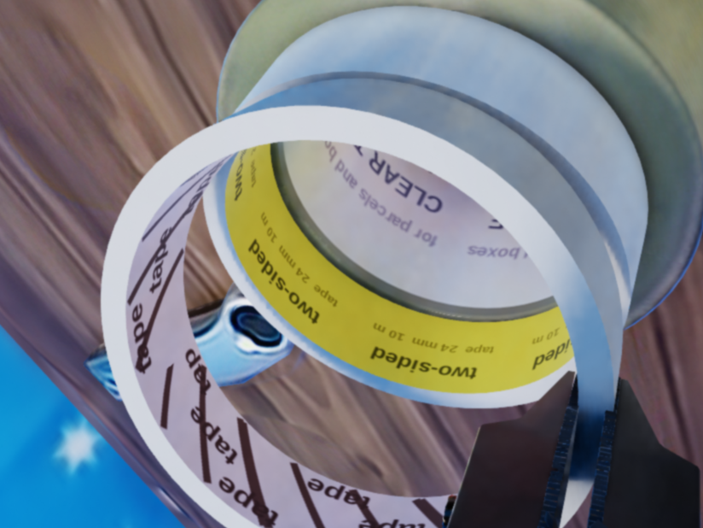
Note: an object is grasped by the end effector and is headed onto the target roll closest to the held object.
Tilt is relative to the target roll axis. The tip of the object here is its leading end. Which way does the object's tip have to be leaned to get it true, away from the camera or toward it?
Toward
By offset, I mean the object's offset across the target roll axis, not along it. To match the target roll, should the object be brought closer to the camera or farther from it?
Farther
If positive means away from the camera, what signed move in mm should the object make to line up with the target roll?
+1.0 mm
